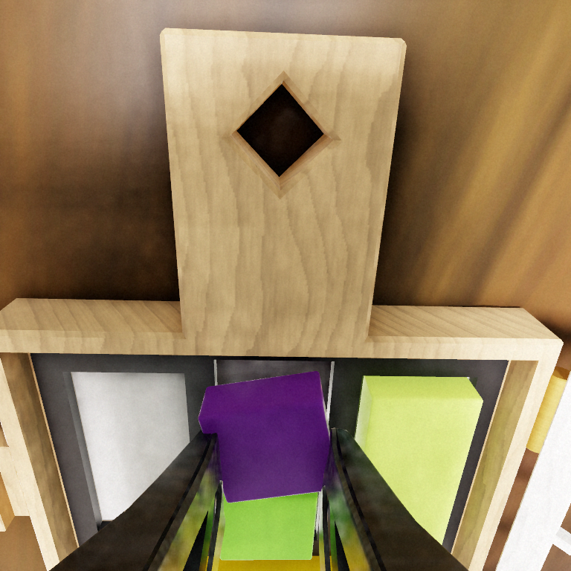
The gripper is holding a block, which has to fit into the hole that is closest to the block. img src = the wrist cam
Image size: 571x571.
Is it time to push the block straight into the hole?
No. Turn the block 12 degrees clockwise, as seen from its back end. Then guide it straight in.
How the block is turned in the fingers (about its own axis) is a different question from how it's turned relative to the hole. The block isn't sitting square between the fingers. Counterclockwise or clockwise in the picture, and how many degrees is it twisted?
Counterclockwise, 12°
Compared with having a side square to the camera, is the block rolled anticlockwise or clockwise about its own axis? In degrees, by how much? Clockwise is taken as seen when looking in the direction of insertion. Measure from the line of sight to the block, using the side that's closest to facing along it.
13 degrees anticlockwise
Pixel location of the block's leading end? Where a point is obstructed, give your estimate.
(272, 421)
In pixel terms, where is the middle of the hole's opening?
(273, 408)
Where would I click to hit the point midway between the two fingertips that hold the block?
(271, 450)
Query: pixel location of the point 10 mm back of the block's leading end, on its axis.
(271, 452)
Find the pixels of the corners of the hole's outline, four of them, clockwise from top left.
(213, 359), (335, 360), (326, 451), (217, 451)
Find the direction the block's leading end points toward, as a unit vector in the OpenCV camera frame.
[0.00, -0.42, 0.91]
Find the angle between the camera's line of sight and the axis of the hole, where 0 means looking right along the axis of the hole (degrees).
41
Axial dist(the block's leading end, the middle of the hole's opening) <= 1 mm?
No
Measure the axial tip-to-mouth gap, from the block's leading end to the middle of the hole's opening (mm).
4.8
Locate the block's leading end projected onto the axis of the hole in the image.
(273, 421)
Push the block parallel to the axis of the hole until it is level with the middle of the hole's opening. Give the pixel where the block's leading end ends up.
(272, 408)
